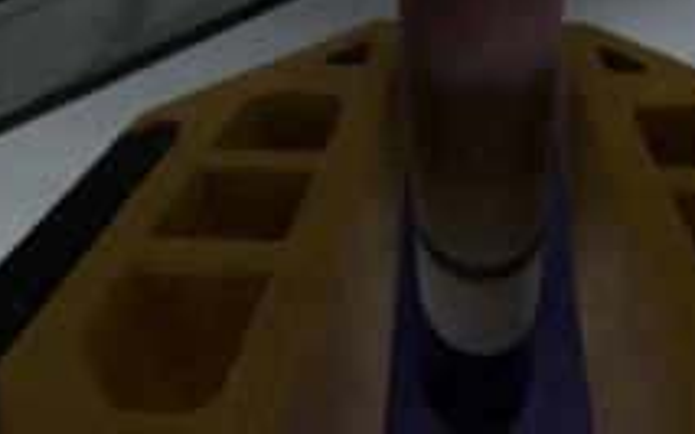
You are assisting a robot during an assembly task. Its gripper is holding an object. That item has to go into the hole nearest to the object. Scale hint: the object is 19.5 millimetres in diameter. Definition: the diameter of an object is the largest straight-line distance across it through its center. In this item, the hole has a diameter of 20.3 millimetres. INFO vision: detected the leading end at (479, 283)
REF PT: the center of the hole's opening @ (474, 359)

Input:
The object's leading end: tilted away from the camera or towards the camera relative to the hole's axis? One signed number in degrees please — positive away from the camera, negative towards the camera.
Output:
2
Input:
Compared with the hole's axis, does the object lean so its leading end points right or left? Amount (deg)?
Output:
4° right
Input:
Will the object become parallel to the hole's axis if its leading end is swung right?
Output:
No
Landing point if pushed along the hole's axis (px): (469, 345)
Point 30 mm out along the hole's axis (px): (489, 265)
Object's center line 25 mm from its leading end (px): (479, 194)
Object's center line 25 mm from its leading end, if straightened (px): (493, 191)
